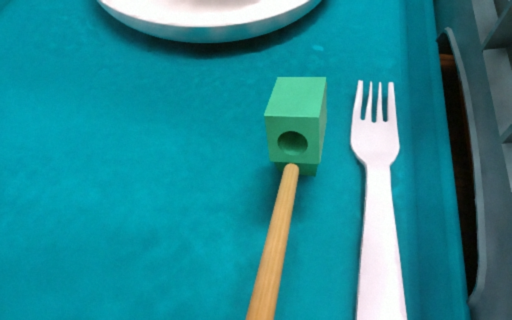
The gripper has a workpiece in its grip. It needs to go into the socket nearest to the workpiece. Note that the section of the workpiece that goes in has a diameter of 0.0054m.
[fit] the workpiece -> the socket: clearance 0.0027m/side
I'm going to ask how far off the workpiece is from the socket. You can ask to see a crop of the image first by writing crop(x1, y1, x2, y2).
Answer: crop(240, 100, 360, 220)
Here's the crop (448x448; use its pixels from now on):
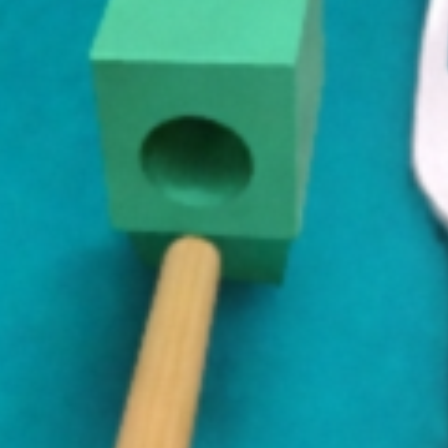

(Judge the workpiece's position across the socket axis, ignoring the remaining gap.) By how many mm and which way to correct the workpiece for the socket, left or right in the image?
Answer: 1.8 mm left

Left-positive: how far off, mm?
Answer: -1.8 mm
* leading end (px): (194, 253)
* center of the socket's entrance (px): (195, 162)
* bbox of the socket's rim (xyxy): [139, 115, 253, 206]
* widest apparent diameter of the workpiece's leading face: 57 px
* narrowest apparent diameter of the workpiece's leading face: 43 px
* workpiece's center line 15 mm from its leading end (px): (169, 369)
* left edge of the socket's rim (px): (139, 149)
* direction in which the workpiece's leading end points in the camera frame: [0.20, -0.62, 0.76]

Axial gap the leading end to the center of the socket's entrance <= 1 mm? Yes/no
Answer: no
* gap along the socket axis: 11.9 mm
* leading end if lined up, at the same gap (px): (175, 244)
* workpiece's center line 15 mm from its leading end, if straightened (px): (166, 373)
